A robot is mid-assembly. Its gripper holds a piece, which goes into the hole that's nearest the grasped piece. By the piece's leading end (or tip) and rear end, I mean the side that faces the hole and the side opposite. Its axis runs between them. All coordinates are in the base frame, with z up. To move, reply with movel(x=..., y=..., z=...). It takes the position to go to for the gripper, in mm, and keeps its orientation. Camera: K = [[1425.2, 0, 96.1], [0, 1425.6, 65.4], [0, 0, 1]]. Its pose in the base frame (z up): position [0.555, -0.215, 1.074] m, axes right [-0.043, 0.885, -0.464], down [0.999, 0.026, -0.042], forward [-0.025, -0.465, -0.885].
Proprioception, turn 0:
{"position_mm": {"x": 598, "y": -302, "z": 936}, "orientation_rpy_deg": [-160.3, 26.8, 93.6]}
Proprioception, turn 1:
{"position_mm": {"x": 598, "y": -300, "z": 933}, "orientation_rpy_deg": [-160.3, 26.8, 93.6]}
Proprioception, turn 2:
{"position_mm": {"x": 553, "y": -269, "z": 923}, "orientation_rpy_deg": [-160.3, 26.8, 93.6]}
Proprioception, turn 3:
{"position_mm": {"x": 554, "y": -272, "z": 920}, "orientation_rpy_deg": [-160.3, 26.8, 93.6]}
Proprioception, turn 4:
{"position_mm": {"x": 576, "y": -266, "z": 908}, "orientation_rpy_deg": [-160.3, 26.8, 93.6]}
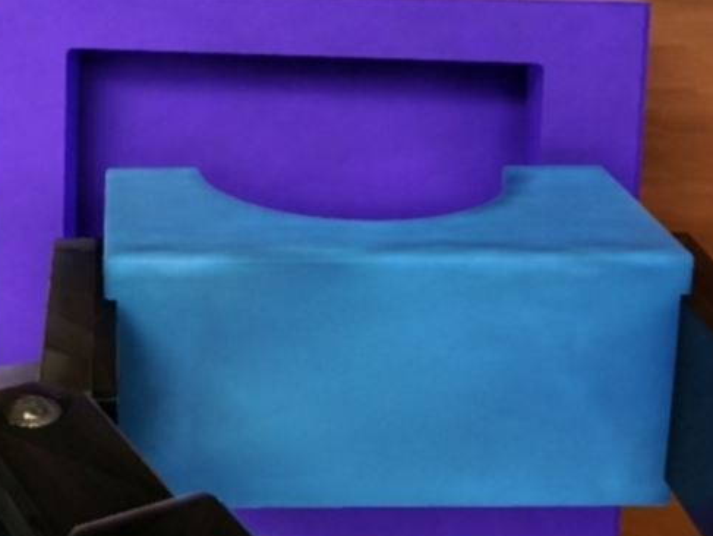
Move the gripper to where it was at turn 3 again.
movel(x=554, y=-272, z=920)
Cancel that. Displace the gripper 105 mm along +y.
movel(x=576, y=-161, z=908)
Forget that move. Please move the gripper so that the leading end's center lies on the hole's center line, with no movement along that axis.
movel(x=565, y=-272, z=912)
